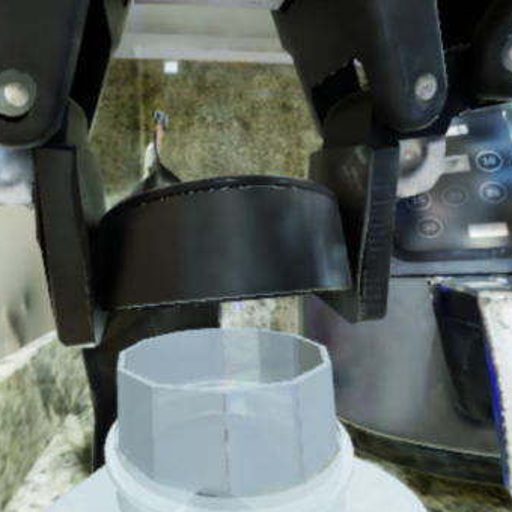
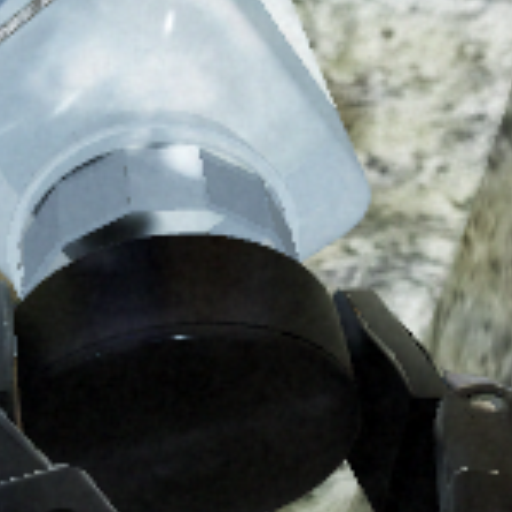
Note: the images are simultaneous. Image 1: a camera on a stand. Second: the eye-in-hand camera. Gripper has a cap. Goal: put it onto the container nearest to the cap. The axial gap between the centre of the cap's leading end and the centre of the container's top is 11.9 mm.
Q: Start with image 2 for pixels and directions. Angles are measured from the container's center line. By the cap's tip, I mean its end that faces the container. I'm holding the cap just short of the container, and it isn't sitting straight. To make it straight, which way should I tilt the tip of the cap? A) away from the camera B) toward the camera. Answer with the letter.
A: A

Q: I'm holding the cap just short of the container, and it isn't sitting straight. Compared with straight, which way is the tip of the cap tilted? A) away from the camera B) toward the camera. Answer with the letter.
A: B

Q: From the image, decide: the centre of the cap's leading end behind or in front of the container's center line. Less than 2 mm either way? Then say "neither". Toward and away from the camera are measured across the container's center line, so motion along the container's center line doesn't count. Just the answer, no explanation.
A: In front
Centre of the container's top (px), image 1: (220, 349)
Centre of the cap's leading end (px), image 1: (222, 301)
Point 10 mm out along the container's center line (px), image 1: (218, 307)
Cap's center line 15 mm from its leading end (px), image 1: (215, 239)
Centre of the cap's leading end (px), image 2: (171, 351)
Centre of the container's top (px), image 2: (164, 318)
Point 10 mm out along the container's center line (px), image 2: (169, 360)
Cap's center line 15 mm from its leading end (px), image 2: (180, 430)
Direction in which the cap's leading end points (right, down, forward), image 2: [0.02, -0.71, 0.70]
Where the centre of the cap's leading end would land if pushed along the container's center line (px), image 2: (165, 301)
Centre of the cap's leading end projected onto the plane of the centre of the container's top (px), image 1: (224, 353)

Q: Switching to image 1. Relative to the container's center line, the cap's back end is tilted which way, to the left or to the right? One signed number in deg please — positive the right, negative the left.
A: -3

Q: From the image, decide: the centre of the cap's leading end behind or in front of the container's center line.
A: In front

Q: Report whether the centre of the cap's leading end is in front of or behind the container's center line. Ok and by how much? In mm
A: In front, 3.7 mm

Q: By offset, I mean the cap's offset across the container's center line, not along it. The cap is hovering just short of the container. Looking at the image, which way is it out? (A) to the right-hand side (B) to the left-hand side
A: A

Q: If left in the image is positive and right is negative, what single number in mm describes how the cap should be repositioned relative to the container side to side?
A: +1.1 mm
